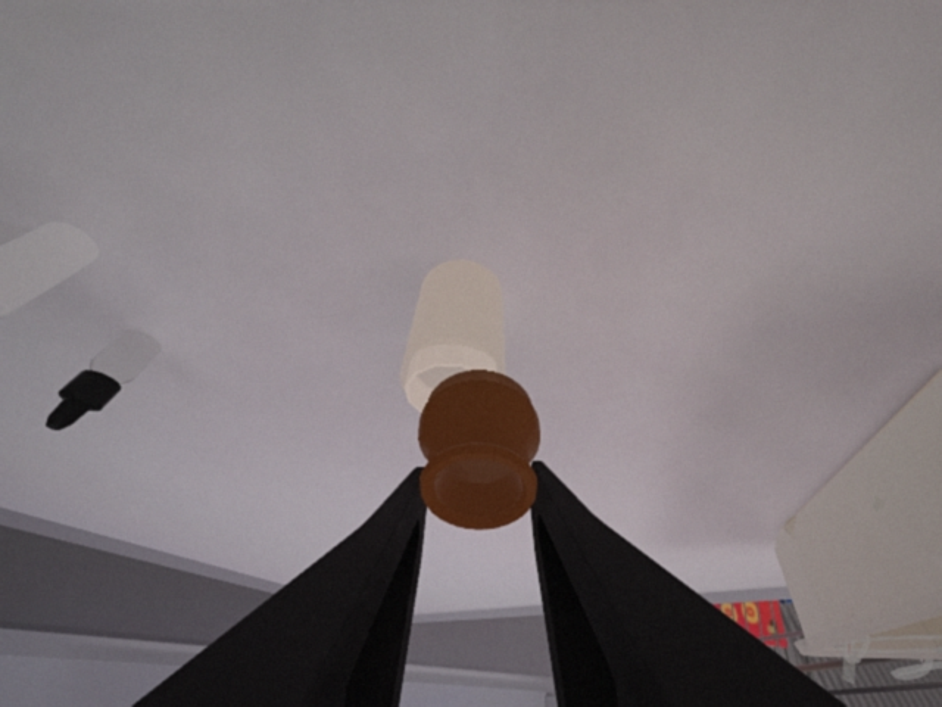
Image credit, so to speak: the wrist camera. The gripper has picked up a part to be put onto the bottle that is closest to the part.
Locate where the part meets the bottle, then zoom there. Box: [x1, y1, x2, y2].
[360, 320, 620, 580]
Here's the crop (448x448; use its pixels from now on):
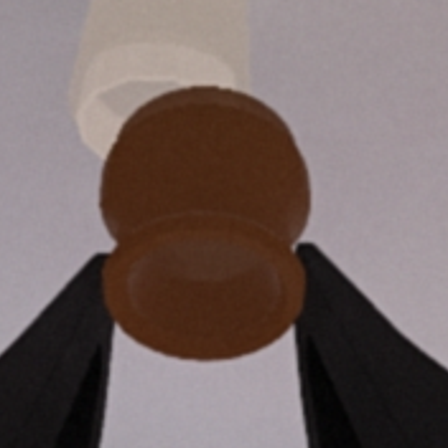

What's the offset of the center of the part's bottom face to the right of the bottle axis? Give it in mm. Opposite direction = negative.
11

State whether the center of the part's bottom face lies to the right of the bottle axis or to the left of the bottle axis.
Right

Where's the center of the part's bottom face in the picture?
(205, 164)

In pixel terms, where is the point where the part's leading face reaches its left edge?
(112, 158)

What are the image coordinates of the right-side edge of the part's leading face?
(297, 170)

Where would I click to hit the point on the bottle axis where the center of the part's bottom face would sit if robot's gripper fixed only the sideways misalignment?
(154, 158)

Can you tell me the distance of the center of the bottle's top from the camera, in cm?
13.1 cm

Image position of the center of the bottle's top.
(157, 129)

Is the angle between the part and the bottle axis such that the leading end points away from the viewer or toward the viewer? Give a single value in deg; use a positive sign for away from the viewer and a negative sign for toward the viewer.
15

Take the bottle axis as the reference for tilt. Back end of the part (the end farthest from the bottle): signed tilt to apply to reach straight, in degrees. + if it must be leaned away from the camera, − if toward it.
15°

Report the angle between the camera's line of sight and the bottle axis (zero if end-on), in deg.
52 degrees

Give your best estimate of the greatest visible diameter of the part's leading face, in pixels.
185 px

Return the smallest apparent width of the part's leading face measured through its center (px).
144 px

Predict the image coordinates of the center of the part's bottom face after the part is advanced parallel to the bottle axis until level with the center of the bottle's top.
(205, 135)

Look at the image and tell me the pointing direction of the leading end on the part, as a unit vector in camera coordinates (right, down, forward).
[0.03, -0.49, 0.87]

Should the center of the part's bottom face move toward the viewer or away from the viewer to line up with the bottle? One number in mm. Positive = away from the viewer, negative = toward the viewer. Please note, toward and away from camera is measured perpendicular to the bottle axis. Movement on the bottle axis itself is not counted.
-1
